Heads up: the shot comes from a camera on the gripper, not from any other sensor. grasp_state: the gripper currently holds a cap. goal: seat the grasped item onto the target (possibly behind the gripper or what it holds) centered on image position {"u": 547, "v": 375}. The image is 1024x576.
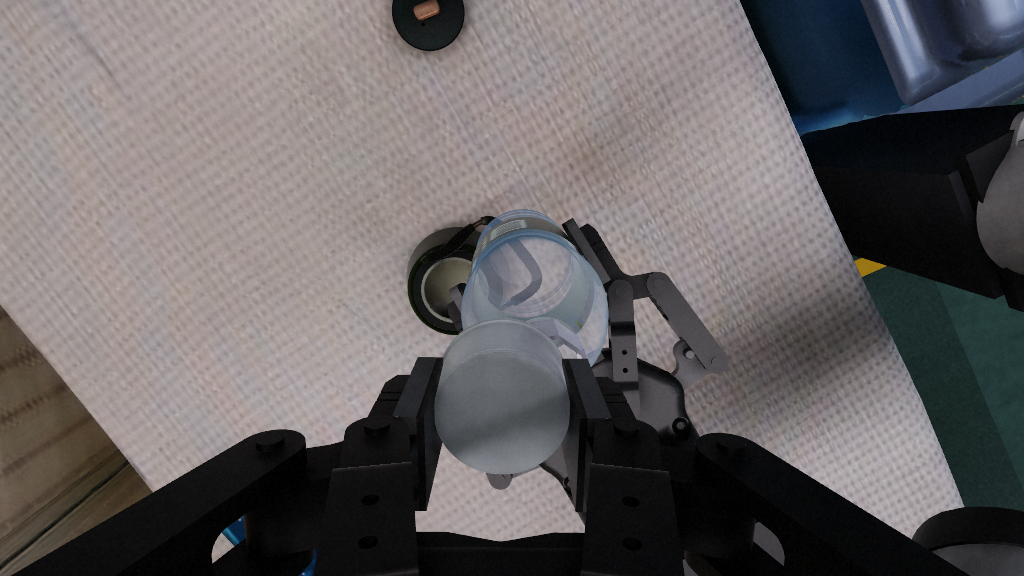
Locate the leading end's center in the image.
[502, 378]

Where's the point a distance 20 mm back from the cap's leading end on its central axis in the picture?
[502, 412]

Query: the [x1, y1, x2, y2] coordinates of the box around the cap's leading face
[438, 317, 566, 436]

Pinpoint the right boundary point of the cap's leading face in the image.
[566, 371]

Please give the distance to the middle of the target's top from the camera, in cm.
18.4 cm

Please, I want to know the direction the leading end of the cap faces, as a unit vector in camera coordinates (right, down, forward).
[-0.01, -0.25, 0.97]

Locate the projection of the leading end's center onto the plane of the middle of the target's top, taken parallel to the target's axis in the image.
[502, 347]

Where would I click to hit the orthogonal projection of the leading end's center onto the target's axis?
[554, 410]

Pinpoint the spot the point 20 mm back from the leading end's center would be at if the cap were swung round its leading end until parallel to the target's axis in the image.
[502, 411]

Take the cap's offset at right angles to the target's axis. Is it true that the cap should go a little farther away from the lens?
Yes

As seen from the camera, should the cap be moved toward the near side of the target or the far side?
far
